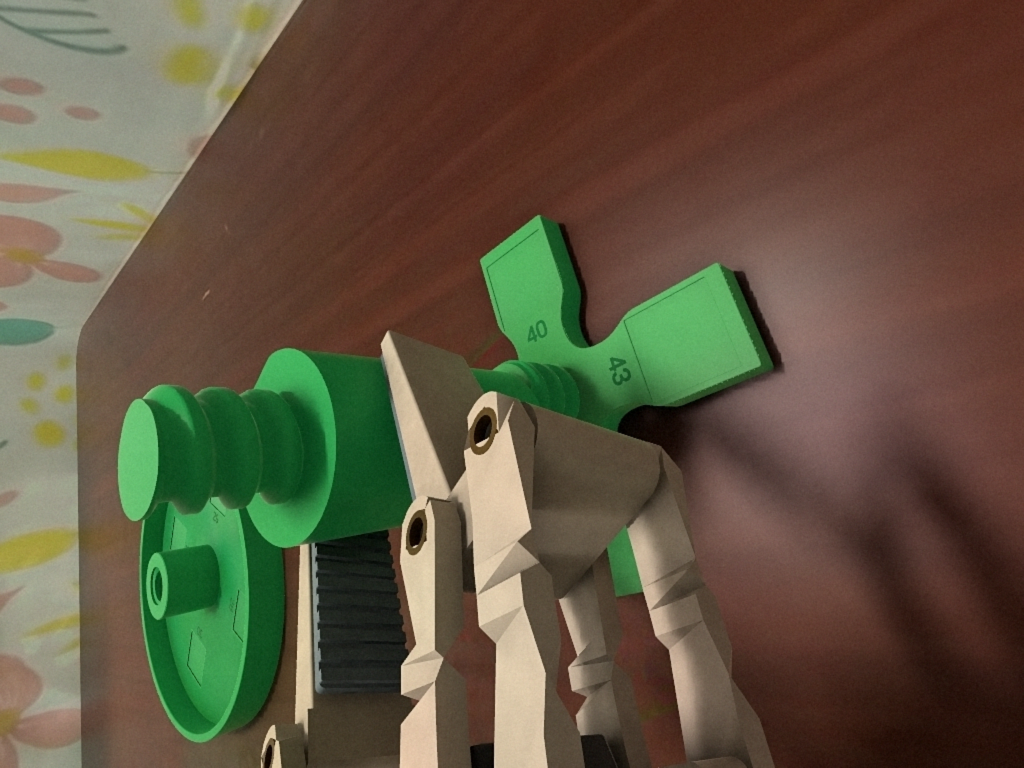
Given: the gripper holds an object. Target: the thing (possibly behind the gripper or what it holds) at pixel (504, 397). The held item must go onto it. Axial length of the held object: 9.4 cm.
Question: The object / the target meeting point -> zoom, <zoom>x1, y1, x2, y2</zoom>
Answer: <zoom>250, 270, 610, 630</zoom>
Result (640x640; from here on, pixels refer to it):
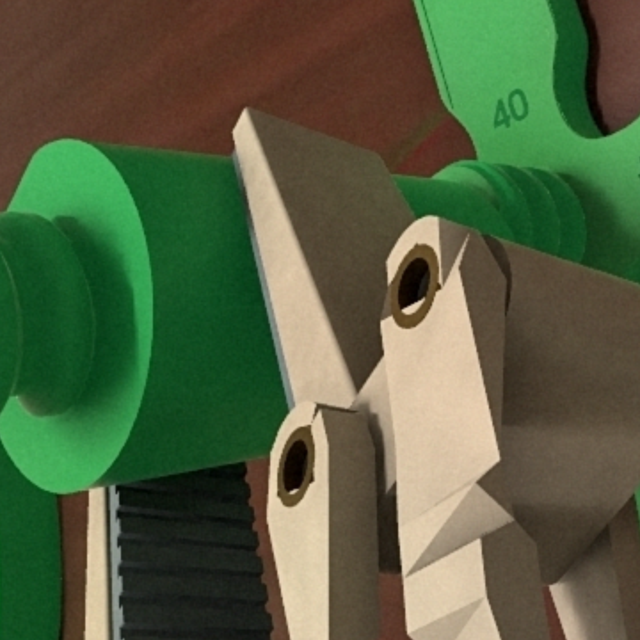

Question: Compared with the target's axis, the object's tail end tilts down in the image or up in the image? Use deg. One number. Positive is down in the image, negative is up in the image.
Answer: -0.4

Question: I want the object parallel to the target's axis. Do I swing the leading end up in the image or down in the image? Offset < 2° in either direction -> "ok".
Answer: ok

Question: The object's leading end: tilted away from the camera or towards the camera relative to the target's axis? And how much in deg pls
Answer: Away, 1.0°

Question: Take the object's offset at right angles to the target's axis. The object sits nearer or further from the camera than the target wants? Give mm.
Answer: Further, 3 mm.

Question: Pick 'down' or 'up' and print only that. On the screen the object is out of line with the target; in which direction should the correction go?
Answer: up

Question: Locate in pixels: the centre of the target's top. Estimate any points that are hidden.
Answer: (453, 227)

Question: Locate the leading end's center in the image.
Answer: (430, 300)

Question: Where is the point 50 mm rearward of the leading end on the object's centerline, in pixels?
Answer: (178, 309)

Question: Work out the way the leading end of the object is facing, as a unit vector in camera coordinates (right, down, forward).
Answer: [0.64, 0.05, 0.76]

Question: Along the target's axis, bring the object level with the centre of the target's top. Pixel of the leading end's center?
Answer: (442, 300)

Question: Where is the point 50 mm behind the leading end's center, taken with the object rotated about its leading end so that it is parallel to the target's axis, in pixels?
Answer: (175, 312)
